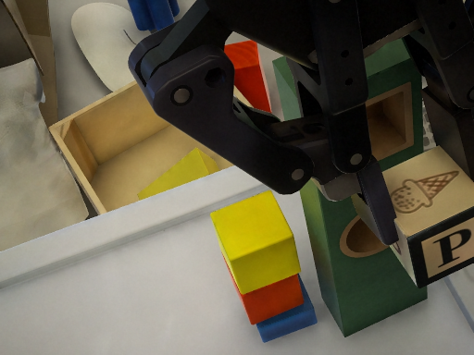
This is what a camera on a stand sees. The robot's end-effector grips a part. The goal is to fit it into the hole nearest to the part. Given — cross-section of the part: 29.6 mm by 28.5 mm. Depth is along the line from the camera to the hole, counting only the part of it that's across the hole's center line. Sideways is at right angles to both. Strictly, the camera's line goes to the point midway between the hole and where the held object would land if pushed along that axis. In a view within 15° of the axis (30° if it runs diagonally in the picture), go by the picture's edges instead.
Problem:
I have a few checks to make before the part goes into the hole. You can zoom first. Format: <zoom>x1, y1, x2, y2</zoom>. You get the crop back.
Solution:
<zoom>234, 50, 474, 290</zoom>
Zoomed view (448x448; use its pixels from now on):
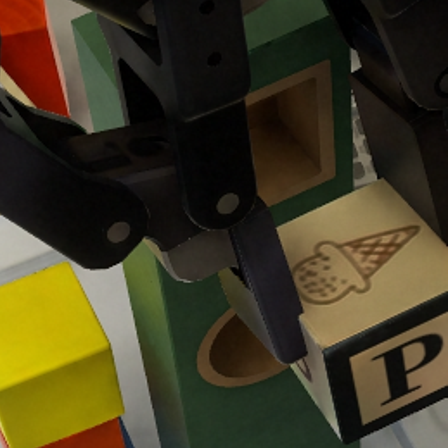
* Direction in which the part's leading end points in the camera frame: [-0.33, -0.63, 0.70]
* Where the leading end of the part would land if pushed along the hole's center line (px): (247, 148)

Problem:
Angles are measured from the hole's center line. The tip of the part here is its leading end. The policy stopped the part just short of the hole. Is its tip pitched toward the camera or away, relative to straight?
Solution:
Its tip is pitched away from the camera.

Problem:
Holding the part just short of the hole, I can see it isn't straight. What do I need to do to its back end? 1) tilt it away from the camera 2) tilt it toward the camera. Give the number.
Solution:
1
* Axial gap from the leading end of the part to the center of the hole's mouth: 0.0315 m

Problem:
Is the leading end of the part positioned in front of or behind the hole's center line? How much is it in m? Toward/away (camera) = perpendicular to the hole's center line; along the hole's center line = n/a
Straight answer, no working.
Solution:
In front, 0.0028 m

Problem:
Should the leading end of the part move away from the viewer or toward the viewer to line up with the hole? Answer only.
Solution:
Away
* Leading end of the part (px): (325, 256)
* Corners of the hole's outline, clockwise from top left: (172, 138), (316, 75), (321, 173), (187, 233)
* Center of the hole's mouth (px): (249, 156)
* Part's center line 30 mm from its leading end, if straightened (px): (409, 372)
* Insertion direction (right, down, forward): [-0.38, -0.68, 0.62]

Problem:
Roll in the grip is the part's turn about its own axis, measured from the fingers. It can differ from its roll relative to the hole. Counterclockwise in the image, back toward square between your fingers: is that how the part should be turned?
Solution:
Yes

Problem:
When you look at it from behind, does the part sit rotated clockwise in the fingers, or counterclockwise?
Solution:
clockwise
